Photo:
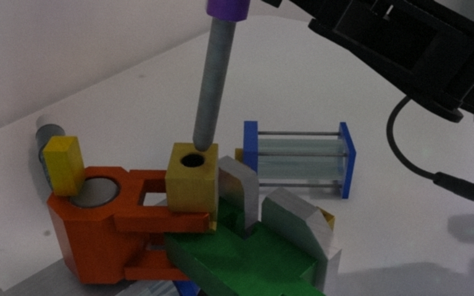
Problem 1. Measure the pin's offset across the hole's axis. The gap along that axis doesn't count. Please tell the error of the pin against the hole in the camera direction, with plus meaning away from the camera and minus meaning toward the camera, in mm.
+2.6 mm
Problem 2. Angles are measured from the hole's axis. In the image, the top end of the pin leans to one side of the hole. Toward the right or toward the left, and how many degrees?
Toward the right, 11°
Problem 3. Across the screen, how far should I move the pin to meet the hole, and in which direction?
3.4 mm to the left
